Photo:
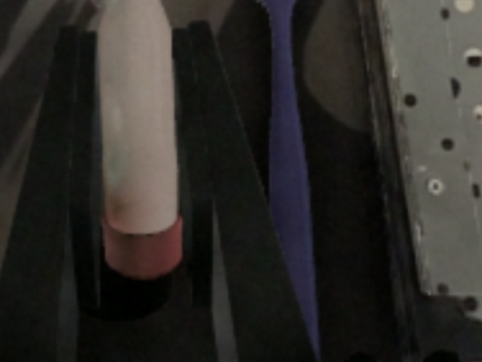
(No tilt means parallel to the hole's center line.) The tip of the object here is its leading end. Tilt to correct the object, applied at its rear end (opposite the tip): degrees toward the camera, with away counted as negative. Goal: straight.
6.9°
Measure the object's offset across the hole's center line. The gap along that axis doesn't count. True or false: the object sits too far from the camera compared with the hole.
True
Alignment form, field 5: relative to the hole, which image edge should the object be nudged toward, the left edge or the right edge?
Left edge
